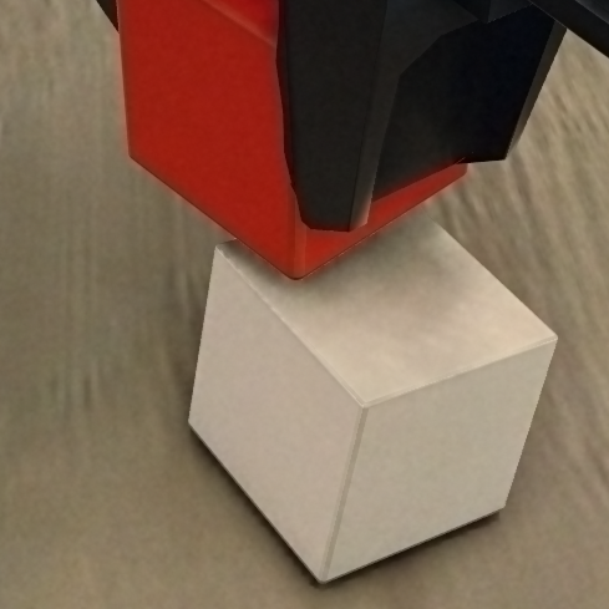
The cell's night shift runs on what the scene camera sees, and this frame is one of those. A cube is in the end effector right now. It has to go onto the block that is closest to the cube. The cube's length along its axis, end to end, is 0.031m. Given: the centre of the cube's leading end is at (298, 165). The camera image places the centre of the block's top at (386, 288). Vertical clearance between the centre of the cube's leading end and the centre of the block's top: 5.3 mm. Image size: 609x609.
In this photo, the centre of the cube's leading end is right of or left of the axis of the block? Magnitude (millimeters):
13.2 mm left

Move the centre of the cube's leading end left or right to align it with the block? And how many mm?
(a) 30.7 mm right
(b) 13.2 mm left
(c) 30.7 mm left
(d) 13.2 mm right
d

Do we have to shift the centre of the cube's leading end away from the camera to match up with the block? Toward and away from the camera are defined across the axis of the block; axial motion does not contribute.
No

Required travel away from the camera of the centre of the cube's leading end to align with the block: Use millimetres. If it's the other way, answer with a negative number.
-12.8

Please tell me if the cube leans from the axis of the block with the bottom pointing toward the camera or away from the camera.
Away

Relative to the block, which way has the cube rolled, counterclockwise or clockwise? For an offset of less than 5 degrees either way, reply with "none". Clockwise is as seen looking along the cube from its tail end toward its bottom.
Counterclockwise
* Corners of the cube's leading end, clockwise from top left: (123, 156), (300, 59), (471, 174), (296, 288)
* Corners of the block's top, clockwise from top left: (211, 240), (405, 189), (562, 337), (364, 406)
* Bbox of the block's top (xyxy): [211, 189, 562, 406]
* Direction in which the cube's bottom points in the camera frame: [-0.05, 0.68, 0.73]
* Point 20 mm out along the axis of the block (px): (423, 143)
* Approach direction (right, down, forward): [-0.20, 0.75, 0.63]
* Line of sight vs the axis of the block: 53 degrees
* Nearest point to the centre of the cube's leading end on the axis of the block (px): (395, 252)
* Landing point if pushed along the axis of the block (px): (291, 201)
